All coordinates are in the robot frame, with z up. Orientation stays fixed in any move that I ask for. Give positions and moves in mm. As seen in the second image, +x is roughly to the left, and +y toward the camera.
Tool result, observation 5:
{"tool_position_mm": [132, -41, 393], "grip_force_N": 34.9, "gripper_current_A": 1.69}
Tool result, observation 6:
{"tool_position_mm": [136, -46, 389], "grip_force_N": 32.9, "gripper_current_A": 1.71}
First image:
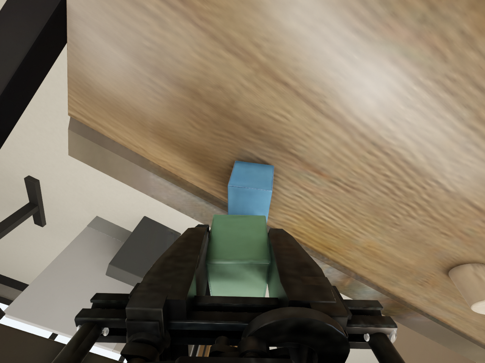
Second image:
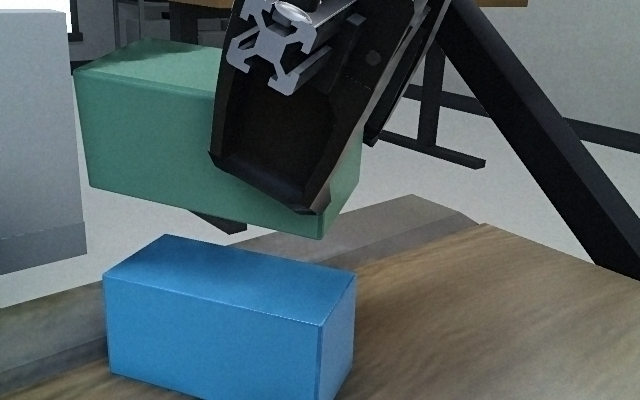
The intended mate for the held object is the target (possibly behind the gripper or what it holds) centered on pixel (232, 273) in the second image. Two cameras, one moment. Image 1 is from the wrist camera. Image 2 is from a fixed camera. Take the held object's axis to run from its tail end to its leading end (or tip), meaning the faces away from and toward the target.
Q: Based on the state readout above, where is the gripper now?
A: [136, -46, 389]

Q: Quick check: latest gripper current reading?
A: 1.71 A
